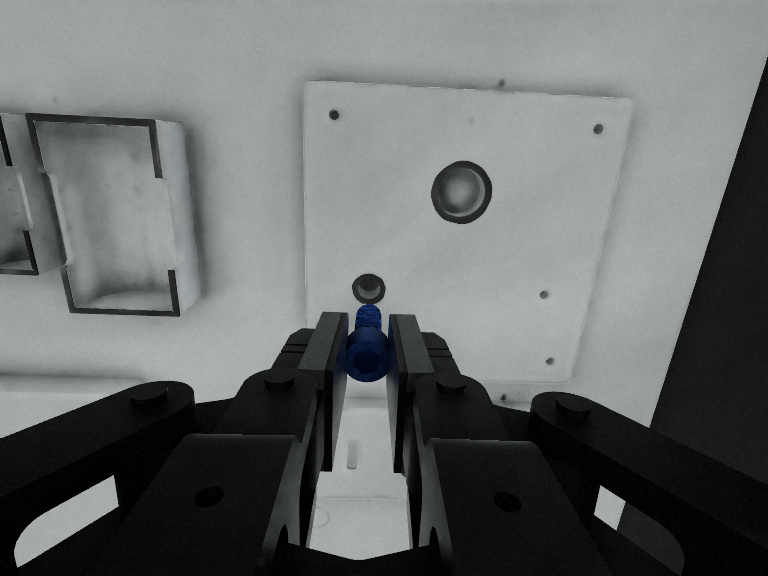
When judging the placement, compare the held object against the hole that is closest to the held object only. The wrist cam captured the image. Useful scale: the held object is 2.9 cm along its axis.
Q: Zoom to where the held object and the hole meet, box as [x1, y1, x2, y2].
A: [310, 250, 440, 380]
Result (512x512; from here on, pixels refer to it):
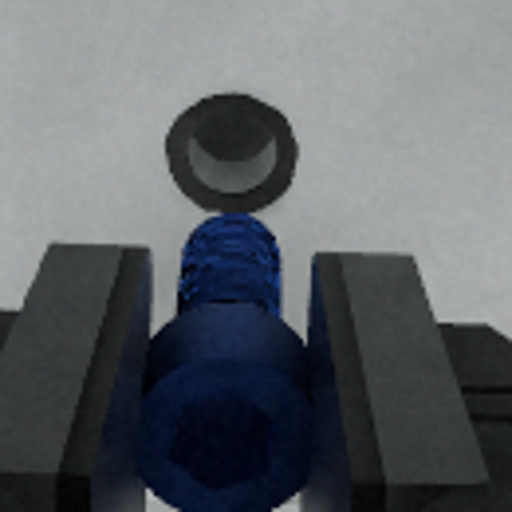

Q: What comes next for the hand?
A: It's lined up and straight, so push it straight in.

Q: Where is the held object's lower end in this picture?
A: (232, 257)

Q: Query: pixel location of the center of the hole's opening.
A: (232, 154)

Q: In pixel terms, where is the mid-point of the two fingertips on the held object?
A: (225, 422)

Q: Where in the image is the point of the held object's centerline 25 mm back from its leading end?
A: (226, 413)

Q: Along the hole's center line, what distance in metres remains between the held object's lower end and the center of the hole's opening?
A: 0.0259 m

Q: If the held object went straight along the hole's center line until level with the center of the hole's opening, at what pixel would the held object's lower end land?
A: (234, 152)

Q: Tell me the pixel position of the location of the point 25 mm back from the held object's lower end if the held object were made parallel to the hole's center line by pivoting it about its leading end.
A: (228, 403)
